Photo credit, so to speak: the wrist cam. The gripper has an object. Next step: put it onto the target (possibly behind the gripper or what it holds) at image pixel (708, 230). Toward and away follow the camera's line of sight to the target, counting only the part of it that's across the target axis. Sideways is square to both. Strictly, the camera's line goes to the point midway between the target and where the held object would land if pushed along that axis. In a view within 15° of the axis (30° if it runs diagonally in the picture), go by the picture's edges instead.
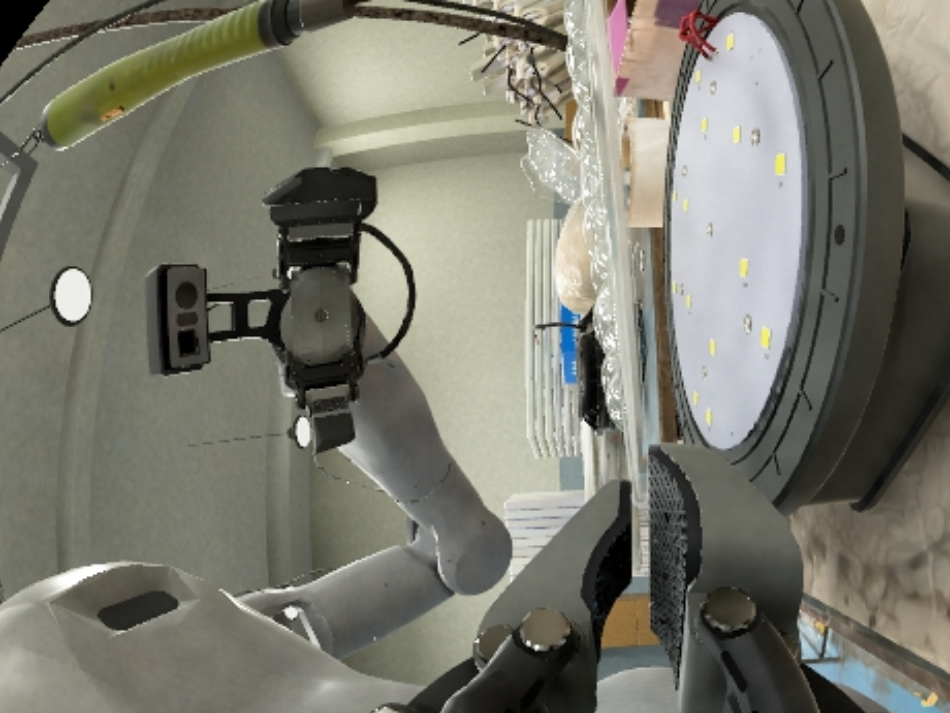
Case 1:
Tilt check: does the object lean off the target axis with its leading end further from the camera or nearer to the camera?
nearer

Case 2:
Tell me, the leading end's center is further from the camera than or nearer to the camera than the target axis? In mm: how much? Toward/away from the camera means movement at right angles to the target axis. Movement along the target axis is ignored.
Hard to tell from this view: somewhere between 9 mm nearer and 3 mm further. A closer look or another angle would help.
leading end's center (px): (611, 204)
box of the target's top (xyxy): [669, 12, 798, 449]
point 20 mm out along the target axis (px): (651, 228)
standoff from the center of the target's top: 34 mm
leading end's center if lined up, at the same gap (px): (610, 228)
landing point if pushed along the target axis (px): (711, 207)
